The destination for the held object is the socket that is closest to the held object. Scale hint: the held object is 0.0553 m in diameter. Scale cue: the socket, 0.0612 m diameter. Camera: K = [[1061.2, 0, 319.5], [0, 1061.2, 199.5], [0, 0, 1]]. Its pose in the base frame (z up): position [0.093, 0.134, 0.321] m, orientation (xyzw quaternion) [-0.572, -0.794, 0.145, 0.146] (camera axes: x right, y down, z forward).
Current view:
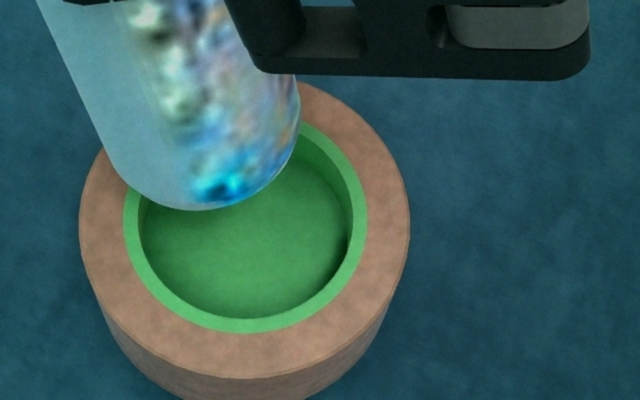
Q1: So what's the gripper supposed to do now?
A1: Tilt the held object's rear end 10 degrees right and 13 degrees to the near side, pivoting on its leading end. Shift the held object 10 mm right and 21 mm to the near side. Then slide it straight in.
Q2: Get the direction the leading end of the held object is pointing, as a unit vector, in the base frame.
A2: [0.14, 0.24, -0.96]
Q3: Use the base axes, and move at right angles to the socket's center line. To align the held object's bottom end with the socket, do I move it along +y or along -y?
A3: +y
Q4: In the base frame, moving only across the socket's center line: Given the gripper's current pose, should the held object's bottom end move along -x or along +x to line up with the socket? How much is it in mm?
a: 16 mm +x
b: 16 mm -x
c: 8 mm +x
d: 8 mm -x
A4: a
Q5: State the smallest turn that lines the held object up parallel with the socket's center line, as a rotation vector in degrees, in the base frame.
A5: [-14, 8, 0]
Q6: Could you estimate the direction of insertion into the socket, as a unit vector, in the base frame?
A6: [0.00, 0.00, -1.00]
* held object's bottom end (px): (208, 138)
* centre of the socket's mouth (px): (246, 215)
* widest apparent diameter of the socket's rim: 215 px
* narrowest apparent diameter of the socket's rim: 198 px
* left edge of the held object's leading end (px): (120, 151)
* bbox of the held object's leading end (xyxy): [121, 71, 298, 212]
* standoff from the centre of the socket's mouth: 8 mm
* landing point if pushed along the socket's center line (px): (209, 151)
